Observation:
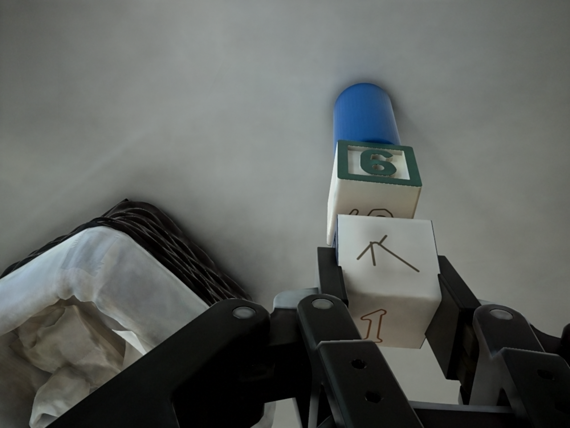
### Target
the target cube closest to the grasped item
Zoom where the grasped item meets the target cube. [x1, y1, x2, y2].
[280, 130, 530, 380]
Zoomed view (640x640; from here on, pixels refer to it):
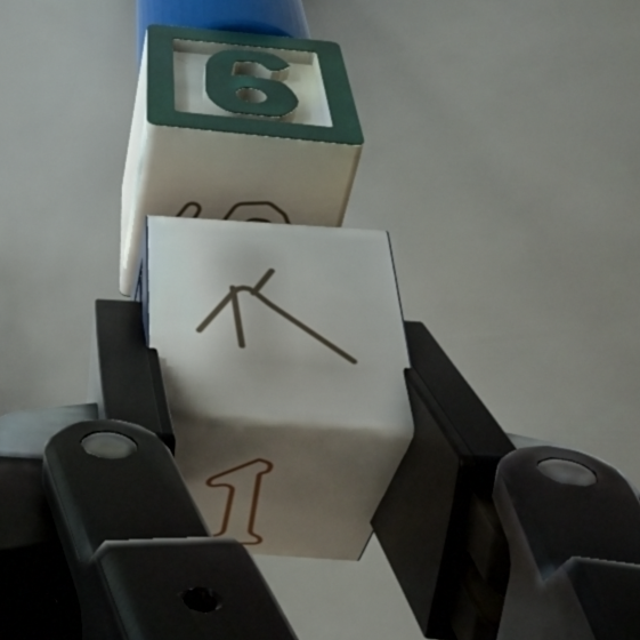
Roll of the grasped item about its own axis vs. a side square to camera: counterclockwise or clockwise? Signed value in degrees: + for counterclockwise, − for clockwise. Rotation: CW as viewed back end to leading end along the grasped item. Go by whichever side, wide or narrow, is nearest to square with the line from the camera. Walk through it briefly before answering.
Across its leading end, its midline runs from (131, 287) to (359, 302)
Square to the camera, that would run from (131, 304) to (362, 284)
So it's rolled about 14° clockwise
=> -14
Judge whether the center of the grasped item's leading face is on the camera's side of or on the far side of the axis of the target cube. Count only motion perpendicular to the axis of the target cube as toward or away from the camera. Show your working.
Leading end at (245, 294), target cube at (236, 224)
Gap along the axis ≈ 13.6 mm
Pushed straight on, it lands at (239, 234)
Its miss has a component of 9.4 px away from the camera
Scale that way ≈ 5.71 px/mm
Offset = 9.4 / 5.71 = 1.6 mm
=> far side
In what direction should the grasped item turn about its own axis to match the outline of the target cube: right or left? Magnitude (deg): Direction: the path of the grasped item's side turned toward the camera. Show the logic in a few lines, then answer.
Across its leading end, its midline runs from (131, 287) to (359, 302)
Matched to the target cube, that would run from (131, 286) to (358, 302)
So it's rolled about 1° left
=> 1 deg right
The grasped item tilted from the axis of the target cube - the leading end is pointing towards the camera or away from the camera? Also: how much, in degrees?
12 deg towards
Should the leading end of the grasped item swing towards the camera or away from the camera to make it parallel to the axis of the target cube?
away
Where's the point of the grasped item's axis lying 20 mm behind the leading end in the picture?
(258, 421)
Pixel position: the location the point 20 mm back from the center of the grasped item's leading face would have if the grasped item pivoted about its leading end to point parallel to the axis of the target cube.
(256, 399)
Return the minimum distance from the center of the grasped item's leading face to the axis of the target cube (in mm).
1.7
